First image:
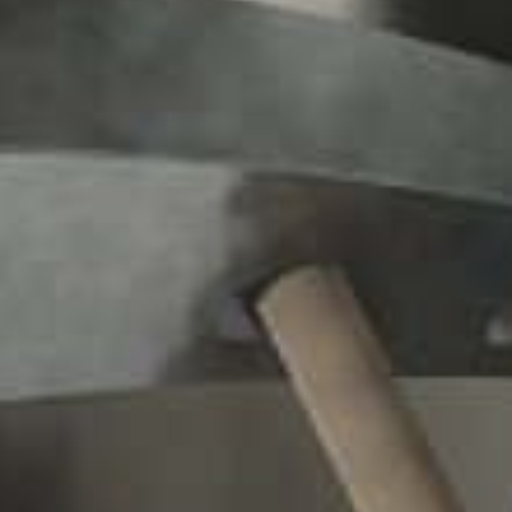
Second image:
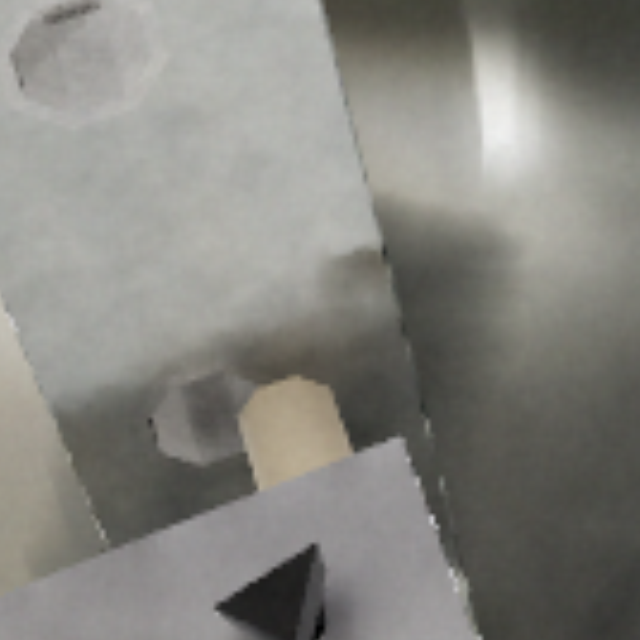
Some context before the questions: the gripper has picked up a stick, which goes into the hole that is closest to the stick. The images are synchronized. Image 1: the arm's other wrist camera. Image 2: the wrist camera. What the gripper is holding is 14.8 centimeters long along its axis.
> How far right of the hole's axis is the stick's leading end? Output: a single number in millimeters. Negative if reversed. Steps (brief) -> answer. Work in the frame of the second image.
Leading end at [287, 416], hole at [210, 419]
Gap along the axis ≈ 5.2 mm
Pushed straight in, it lands at [277, 383]
Its miss has a component of 74.5 px right
Scale that way ≈ 9.36 px/mm
Offset = 74.5 / 9.36 = 8.0 mm
Answer: 8.0
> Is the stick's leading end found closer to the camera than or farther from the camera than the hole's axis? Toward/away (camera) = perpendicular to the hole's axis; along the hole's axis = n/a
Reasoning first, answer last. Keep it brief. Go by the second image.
The second image: leading end at [287, 416], hole at [210, 419]
The first image: leading end at [300, 294], hole at [264, 306]
Let g be the gap along the axis, d the offset away from the second image's camera, and s the offset to the right in the second image
s ≈ 8.0 mm
In the second image it looks 1.8 mm out along the axis: 0.7 g + 0.71 d - 0.02 s = 1.8
In the first image it looks 4.3 mm across the axis (right is positive): 0.68 d + 0.74 s = 4.3
Solving: g = 5.2 mm, d = -2.4 mm
Answer: closer
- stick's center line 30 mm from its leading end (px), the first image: [404, 501]
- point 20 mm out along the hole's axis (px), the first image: [326, 432]
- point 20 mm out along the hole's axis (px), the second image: [247, 553]
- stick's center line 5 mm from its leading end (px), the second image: [298, 448]
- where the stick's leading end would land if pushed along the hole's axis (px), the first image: [284, 262]
